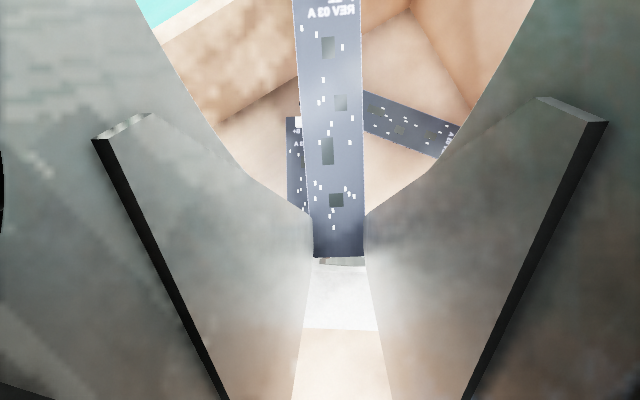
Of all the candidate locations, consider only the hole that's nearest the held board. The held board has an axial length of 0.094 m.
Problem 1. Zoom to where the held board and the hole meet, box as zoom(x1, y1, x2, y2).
zoom(160, 60, 470, 370)
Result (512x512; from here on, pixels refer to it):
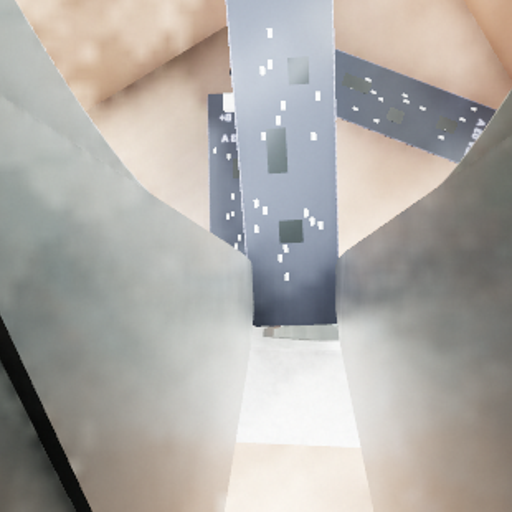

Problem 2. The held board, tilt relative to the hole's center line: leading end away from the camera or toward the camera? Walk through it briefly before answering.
If it were straight, the held board would be seen about 60° from end-on
It's seen about 63° from end-on
Its back end leans 63 - 60 = 3° away from the camera, so its leading end points toward the camera
=> Toward

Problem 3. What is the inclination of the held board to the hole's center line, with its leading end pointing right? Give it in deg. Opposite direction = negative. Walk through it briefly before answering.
Leading end at (295, 324)
50 mm back along its center line: (284, 93)
If it were straight, that would be at (302, 93)
The difference has a component of 18.4 px left
At about 5.18 px/mm, that's 18.4 / 5.18 = 3.6 mm
Its back end leans asin(3.6 / 50) = 4° that way, so its leading end points right
=> 4

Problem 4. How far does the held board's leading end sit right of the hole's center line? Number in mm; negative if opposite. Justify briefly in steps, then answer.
Leading end at (295, 324), hole at (326, 332)
Gap along the axis ≈ 2.7 mm
Pushed straight in, it lands at (295, 335)
Its miss has a component of 31.2 px left
Scale that way ≈ 4.43 px/mm
Offset = 31.2 / 4.43 = 7.0 mm
=> -7.0

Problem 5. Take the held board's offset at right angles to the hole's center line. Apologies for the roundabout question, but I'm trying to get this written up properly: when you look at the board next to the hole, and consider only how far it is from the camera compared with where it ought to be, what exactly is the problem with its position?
It's too close to the camera

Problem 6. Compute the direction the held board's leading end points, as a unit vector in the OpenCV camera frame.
[0.06, 0.96, 0.29]
